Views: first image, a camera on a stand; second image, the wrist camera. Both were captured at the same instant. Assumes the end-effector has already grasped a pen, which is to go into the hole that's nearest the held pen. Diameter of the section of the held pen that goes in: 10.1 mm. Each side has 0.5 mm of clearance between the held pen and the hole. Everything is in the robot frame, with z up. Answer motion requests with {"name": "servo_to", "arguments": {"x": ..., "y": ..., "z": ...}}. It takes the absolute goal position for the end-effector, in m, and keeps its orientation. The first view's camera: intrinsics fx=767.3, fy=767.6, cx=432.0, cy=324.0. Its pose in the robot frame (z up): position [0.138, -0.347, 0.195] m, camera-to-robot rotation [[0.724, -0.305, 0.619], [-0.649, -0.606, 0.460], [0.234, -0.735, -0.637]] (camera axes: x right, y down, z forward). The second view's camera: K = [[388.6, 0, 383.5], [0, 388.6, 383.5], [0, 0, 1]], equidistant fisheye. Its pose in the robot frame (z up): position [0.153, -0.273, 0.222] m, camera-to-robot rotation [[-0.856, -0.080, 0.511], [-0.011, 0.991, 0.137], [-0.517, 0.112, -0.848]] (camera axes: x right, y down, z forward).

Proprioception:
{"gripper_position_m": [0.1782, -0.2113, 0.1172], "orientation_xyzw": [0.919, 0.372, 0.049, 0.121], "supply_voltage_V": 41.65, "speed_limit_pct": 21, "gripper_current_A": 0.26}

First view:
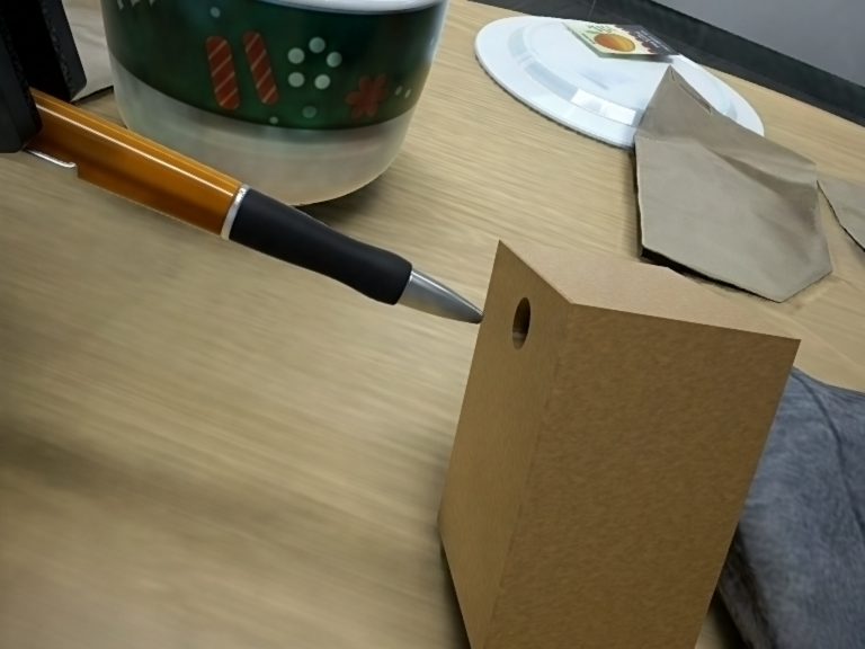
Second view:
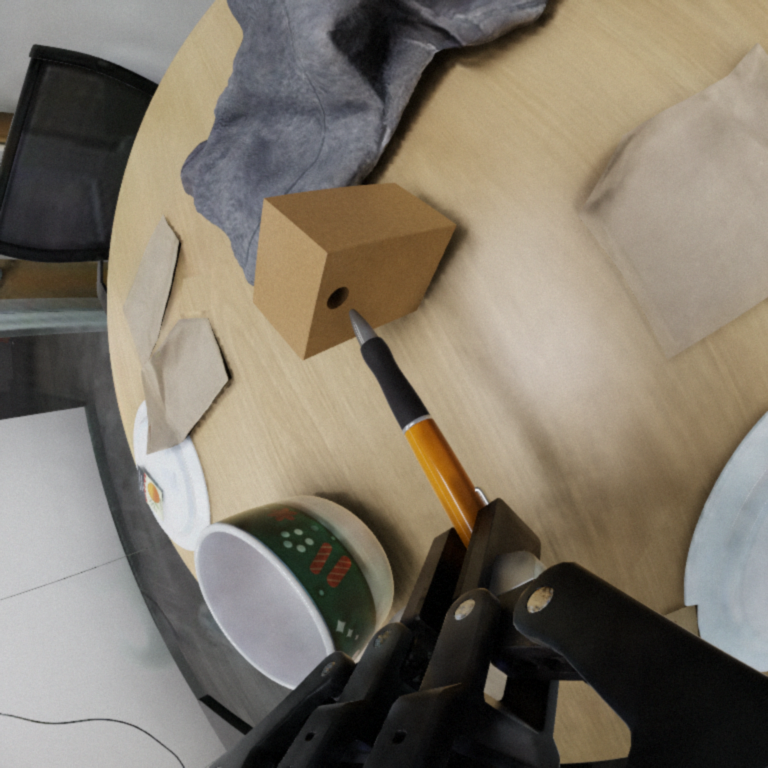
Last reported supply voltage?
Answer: 41.65 V
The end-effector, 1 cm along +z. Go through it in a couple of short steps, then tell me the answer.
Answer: Now at [0.1782, -0.2113, 0.1172]
Move by [0.0000, 0.0000, 0.0100]
x: 0.1782 + 0.0000 = 0.1782
y: -0.2113 + 0.0000 = -0.2113
z: 0.1172 + 0.0100 = 0.1272
So: {"name": "servo_to", "arguments": {"x": 0.1782, "y": -0.2113, "z": 0.1272}}
